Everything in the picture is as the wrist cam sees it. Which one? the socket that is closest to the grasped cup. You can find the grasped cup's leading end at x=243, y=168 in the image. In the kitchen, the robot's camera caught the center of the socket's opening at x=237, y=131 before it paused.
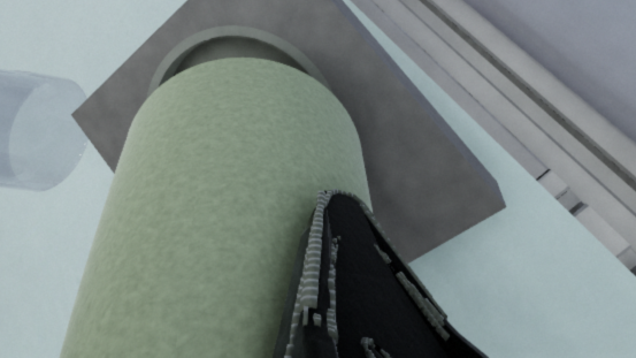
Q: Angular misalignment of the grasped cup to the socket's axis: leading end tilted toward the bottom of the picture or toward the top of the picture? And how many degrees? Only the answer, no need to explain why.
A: 9° up
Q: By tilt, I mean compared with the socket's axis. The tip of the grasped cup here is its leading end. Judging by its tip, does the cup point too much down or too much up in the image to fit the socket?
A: up
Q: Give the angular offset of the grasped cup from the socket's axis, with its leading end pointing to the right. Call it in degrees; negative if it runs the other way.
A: -18
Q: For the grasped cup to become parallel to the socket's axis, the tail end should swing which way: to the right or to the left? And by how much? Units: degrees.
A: 18° left
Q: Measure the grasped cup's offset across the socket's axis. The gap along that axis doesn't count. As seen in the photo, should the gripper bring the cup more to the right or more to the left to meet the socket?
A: It should bring it more to the left.
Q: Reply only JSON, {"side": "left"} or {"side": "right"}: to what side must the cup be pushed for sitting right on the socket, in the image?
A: {"side": "left"}
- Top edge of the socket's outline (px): x=236, y=35
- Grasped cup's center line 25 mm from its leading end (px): x=239, y=217
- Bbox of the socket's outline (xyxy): [152, 35, 333, 224]
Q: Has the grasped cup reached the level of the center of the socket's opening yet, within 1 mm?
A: No
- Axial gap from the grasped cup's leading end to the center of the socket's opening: 34 mm
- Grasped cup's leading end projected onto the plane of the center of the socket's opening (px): x=272, y=134
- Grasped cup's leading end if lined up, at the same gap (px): x=201, y=163
